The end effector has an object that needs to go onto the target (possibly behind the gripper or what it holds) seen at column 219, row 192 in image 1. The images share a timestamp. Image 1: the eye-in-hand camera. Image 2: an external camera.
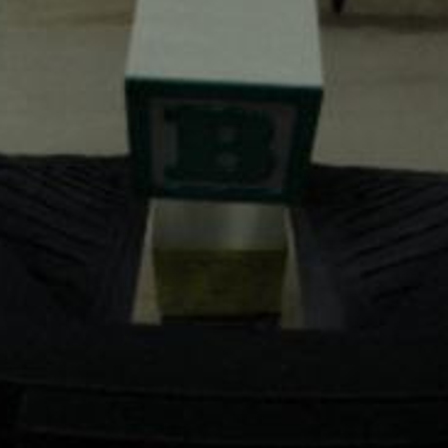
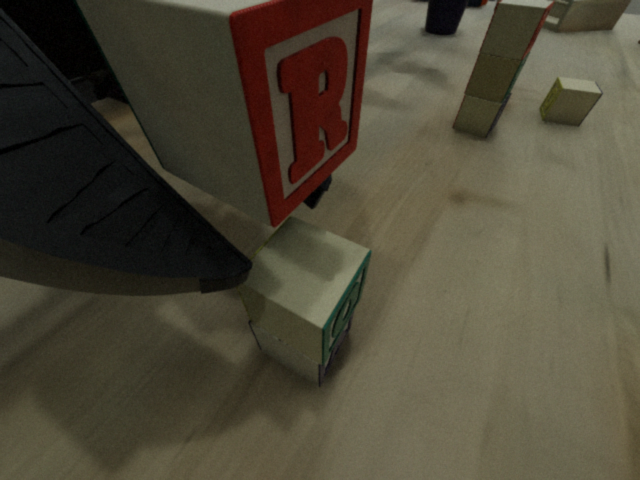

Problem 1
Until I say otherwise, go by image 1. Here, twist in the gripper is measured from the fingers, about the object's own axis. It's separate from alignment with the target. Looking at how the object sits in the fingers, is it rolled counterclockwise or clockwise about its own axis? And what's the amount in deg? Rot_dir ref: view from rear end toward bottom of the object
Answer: Clockwise, 1 degree
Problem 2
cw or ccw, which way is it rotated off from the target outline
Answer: cw
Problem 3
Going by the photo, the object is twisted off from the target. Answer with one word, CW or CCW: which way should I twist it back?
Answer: CCW
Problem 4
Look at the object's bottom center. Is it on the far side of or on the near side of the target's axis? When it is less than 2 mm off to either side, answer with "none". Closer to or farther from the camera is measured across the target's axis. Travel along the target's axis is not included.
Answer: Near side
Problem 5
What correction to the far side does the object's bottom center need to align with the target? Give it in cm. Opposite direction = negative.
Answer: 0.9
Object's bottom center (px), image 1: (219, 136)
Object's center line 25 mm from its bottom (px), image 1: (225, 35)
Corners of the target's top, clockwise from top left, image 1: (154, 140), (280, 139), (290, 249), (150, 250)
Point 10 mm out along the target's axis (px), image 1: (219, 164)
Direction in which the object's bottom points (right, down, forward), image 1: [-0.02, 0.71, 0.71]
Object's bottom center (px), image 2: (263, 159)
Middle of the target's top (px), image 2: (304, 263)
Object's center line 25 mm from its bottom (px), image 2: (236, 14)
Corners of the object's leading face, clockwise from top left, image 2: (163, 170), (257, 114), (356, 149), (274, 229)
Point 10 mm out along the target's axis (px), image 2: (303, 240)
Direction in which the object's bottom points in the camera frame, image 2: [0.00, 0.63, 0.77]
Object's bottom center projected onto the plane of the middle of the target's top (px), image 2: (279, 248)
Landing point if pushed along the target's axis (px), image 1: (217, 228)
